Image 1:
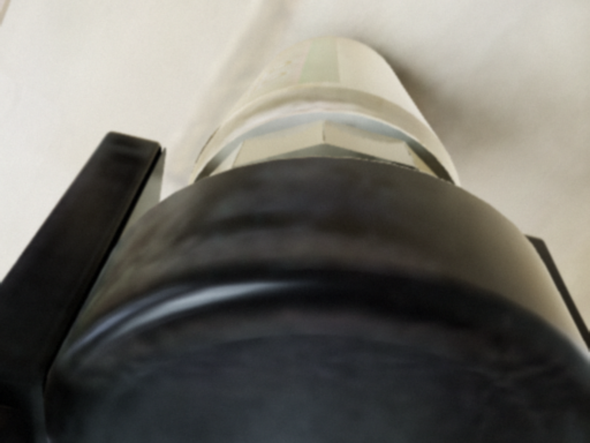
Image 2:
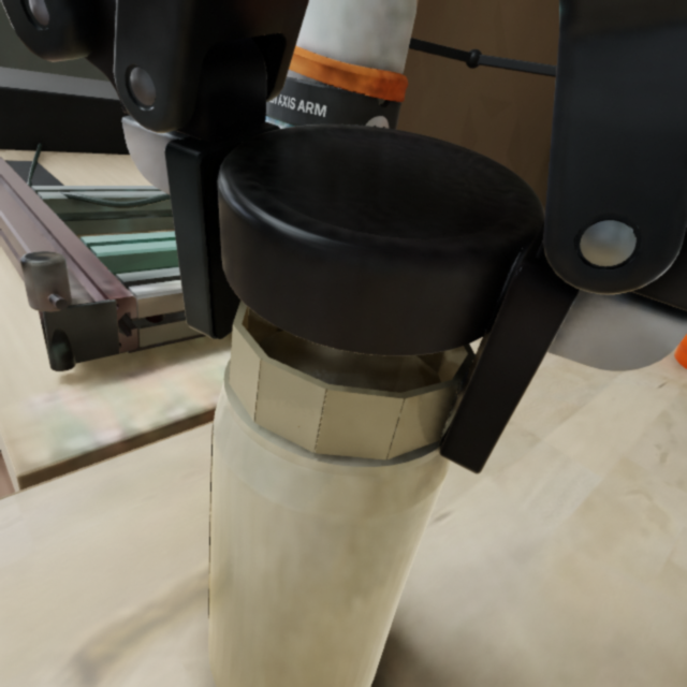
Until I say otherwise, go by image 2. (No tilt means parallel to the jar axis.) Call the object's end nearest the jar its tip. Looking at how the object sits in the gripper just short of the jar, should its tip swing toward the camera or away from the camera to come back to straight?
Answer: Its tip should swing 11.0° toward the camera.

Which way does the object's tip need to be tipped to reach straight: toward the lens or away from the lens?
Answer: Toward the lens, by 11.0°.

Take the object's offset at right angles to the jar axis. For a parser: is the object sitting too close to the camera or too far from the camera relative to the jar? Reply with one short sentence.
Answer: It is too far from the camera.
